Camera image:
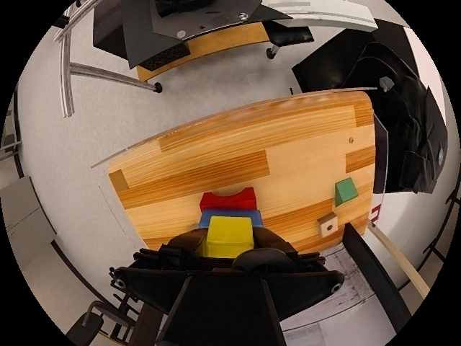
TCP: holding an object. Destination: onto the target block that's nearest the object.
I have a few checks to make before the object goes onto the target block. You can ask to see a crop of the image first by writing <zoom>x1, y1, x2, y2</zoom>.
<zoom>170, 160, 300, 290</zoom>
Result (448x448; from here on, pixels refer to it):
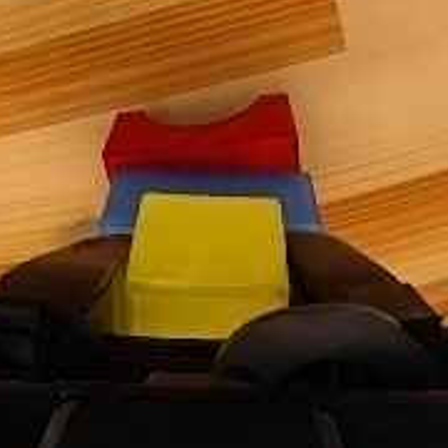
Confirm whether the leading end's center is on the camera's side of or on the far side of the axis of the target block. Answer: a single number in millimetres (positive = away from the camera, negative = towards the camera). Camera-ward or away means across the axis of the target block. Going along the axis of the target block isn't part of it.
-21
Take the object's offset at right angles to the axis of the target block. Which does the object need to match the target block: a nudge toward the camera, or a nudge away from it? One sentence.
It needs a nudge away from the camera.
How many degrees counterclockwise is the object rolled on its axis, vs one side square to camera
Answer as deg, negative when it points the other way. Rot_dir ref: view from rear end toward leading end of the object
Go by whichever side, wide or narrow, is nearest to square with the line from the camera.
0
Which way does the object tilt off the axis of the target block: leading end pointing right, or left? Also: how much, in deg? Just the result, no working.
0 degrees
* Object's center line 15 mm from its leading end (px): (207,286)
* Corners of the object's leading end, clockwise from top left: (143,189), (279,195), (267,287), (146,282)
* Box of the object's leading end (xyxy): [143, 189, 279, 287]
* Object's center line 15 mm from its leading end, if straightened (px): (207,286)
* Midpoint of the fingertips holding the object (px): (208,273)
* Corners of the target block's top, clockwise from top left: (97,221), (324,225), (313,299), (108,295)
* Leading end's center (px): (209,242)
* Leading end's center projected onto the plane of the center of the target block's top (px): (210,206)
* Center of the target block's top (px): (210,265)
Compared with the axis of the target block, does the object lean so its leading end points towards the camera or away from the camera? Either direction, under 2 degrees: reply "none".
none
